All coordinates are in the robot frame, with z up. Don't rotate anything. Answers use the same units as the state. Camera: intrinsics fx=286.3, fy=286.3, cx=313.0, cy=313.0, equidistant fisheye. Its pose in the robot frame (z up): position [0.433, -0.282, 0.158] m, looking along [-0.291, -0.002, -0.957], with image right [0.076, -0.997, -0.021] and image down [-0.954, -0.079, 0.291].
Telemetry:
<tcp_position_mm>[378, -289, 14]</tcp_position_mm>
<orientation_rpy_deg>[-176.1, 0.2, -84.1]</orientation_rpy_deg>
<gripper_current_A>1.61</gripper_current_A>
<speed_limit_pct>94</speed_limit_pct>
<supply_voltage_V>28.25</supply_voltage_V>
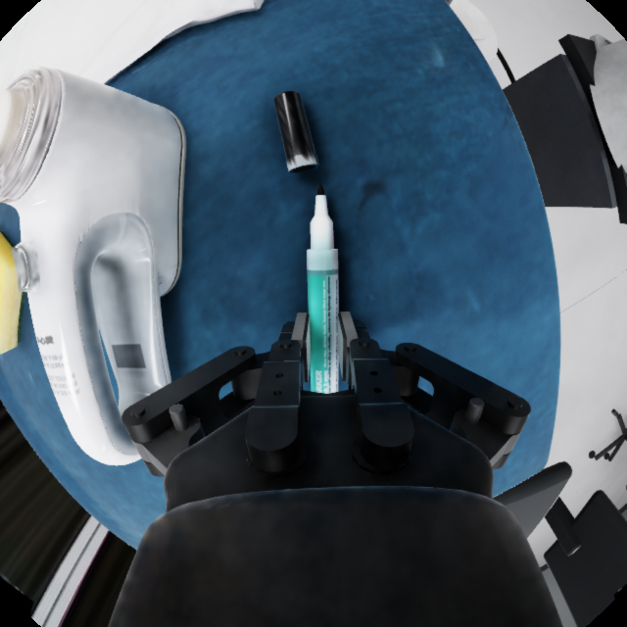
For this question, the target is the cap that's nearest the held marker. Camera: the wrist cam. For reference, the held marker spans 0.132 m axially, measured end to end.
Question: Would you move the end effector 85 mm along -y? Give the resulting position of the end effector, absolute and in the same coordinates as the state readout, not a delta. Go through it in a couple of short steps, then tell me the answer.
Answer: Now at [378, -289, 14]
Move by [0, -85, 0]
x: 378 + 0 = 378
y: -289 - 85 = -374
z: 14 + 0 = 14
=> [378, -374, 14]
